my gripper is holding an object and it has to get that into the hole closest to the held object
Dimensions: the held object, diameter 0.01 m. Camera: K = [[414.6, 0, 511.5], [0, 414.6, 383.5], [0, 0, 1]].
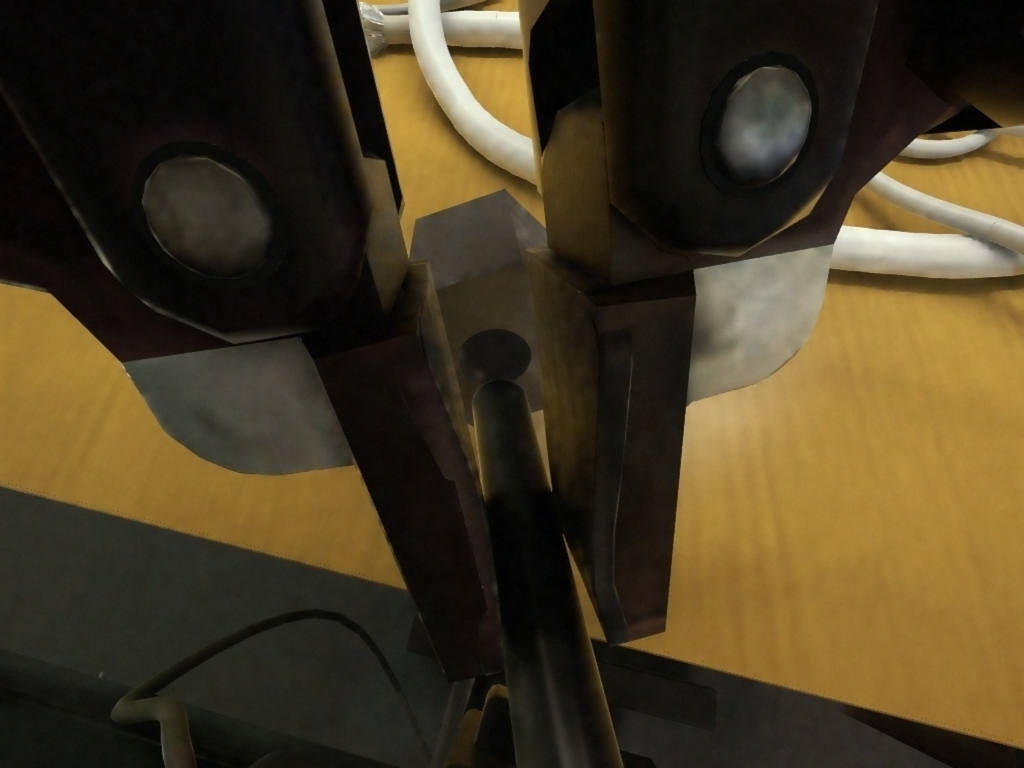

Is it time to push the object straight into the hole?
Not yet. Swing the object's tail end 3° to the left, pivoting on its leading end. Then push it straight in.
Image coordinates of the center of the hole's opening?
[494, 358]
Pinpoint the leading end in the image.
[497, 391]
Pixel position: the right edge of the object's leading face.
[522, 388]
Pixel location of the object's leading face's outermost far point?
[499, 408]
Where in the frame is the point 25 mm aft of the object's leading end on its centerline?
[521, 514]
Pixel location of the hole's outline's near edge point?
[491, 329]
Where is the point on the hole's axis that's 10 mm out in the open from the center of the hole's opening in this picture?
[498, 394]
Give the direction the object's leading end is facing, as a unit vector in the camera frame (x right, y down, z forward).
[-0.16, -0.68, 0.71]
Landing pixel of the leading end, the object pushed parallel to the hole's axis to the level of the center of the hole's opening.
[494, 361]
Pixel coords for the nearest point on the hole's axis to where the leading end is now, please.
[498, 389]
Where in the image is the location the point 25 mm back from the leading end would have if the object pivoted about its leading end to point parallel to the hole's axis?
[510, 515]
